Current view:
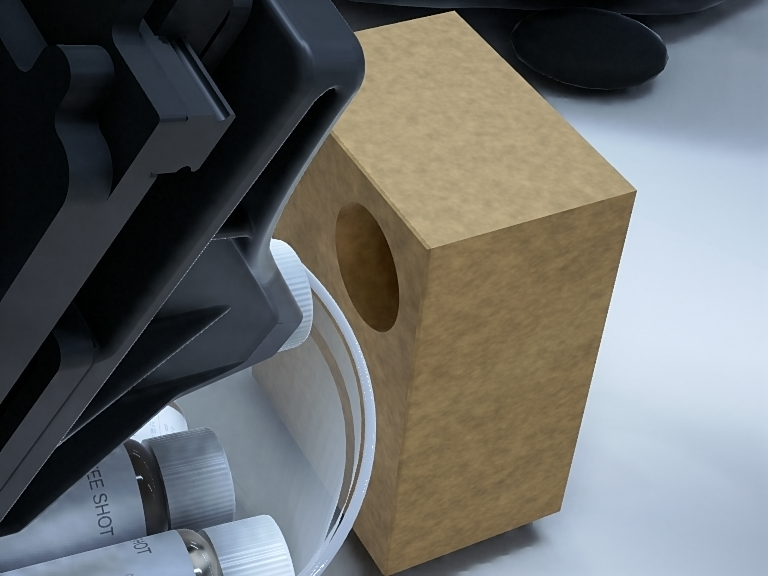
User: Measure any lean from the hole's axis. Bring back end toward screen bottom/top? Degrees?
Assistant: Toward screen bottom, 3°
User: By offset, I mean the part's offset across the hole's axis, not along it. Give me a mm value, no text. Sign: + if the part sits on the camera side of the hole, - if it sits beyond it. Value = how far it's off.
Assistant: -1.7
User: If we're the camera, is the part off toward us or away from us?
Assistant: away from us
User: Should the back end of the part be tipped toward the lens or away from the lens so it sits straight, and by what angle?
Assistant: Away from the lens, 7°
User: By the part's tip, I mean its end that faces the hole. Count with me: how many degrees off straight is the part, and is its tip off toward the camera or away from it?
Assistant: 7 degrees, away from the camera.
